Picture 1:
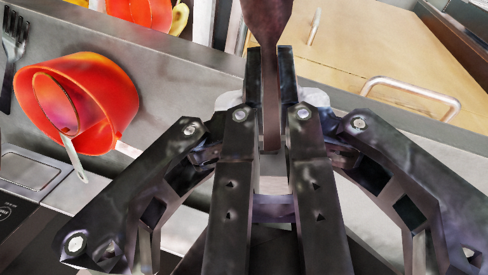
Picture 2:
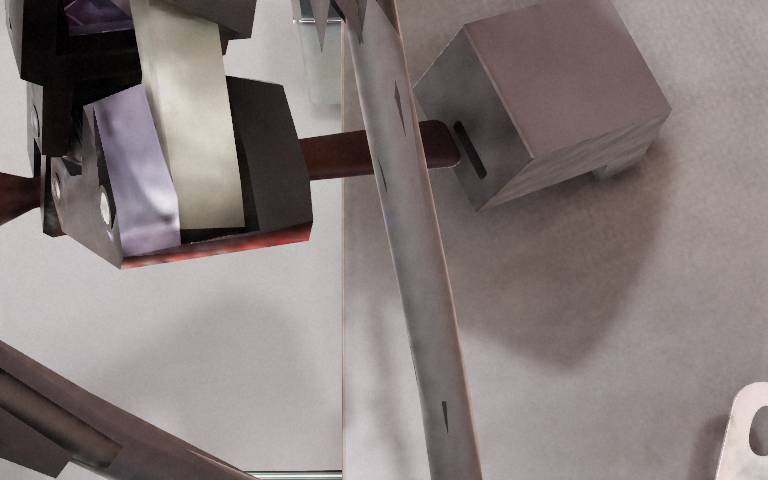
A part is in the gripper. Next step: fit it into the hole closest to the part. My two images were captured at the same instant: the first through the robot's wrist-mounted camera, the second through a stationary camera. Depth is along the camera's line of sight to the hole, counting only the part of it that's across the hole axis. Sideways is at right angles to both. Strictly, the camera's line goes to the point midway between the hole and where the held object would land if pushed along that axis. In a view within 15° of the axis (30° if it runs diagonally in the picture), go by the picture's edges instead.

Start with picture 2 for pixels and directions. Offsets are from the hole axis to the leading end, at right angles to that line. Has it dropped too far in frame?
No
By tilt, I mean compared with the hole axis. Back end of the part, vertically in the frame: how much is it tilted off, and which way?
10°, up
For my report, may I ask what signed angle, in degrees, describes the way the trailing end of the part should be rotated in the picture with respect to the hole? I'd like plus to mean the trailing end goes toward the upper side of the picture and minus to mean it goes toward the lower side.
-10°
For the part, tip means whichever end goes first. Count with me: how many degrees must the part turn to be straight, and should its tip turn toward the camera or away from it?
6 degrees, away from the camera.
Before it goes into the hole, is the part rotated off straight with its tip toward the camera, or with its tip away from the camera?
It's rotated with its tip toward the camera.
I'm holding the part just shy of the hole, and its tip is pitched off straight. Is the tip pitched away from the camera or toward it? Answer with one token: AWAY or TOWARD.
TOWARD
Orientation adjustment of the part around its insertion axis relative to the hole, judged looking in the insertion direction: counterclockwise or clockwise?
clockwise
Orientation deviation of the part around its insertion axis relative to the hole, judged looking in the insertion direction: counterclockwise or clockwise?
counterclockwise
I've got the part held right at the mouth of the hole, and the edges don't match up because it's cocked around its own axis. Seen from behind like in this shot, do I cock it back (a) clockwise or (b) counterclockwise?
a
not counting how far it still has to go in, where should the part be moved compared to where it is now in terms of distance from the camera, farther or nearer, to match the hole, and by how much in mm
nearer, 2 mm
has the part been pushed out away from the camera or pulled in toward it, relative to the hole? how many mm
pushed out away from the camera, 2 mm
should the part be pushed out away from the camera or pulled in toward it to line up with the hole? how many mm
pulled in toward the camera, 2 mm
